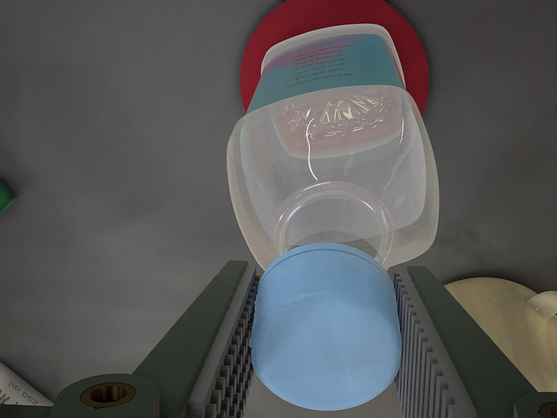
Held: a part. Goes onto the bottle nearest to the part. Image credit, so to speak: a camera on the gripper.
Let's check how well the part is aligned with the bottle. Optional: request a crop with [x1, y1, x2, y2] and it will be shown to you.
[180, 118, 480, 418]
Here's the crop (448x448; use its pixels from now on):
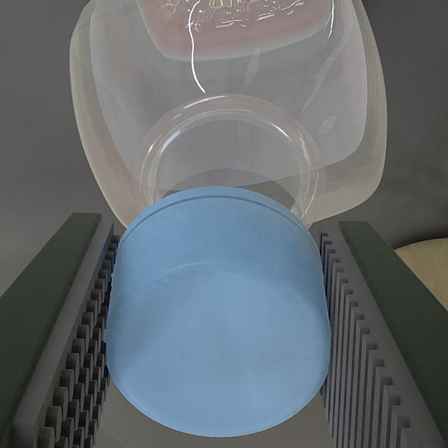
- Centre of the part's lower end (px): (217, 273)
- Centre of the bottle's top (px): (228, 184)
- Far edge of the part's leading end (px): (216, 354)
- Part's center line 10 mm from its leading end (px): (216, 315)
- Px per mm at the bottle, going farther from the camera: 5.0
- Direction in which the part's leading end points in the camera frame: [0.07, -0.47, 0.88]
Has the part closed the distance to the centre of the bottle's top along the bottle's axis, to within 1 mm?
No
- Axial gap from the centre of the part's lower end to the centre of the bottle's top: 0.024 m
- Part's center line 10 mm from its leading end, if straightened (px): (216, 314)
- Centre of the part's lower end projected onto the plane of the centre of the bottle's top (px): (219, 193)
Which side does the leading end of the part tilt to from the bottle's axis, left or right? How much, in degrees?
0.7 deg left
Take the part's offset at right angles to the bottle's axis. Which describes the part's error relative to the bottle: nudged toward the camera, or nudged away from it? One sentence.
It's nudged away from the camera.
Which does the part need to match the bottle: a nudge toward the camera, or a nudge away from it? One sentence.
It needs a nudge toward the camera.
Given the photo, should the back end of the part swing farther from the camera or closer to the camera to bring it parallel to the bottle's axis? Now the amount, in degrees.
1.2 deg closer
